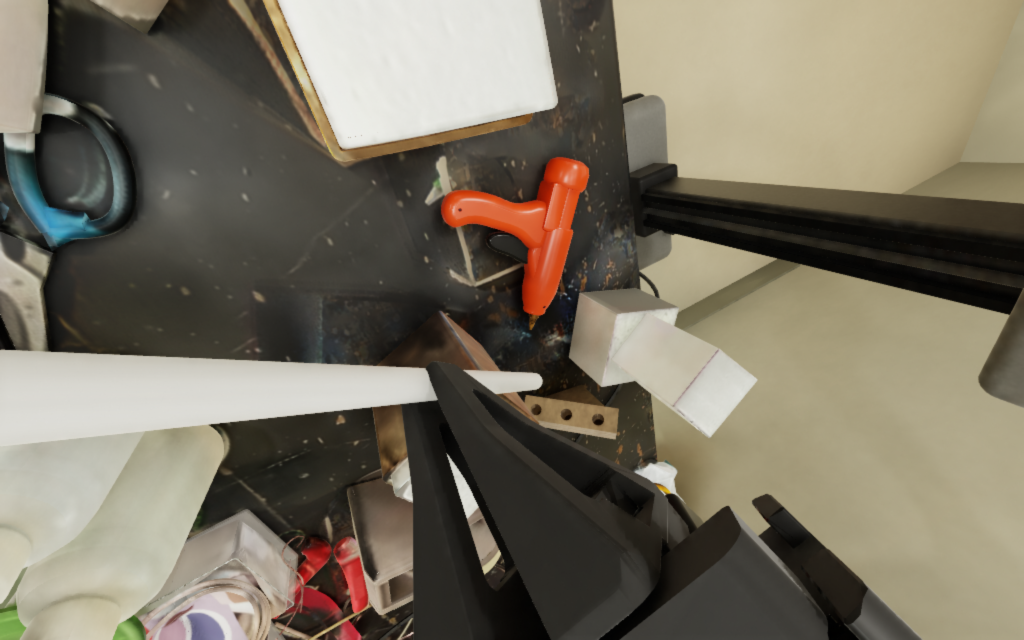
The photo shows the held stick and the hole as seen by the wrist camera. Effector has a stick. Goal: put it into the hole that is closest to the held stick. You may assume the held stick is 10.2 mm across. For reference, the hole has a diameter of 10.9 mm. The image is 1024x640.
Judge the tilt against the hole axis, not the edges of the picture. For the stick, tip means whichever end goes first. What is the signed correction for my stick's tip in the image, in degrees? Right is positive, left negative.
-7°

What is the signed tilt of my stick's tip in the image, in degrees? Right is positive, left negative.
7°

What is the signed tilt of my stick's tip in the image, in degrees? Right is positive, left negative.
7°

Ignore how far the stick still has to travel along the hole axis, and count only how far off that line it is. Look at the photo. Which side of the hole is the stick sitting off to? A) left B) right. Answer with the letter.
A

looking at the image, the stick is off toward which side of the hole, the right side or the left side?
the left side

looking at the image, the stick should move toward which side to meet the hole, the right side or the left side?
the right side

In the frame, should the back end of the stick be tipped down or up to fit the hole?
up

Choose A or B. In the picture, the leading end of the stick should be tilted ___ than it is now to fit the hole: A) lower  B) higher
A

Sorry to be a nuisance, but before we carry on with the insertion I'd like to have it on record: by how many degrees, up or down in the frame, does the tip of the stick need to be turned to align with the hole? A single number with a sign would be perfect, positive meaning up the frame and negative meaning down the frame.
-13°
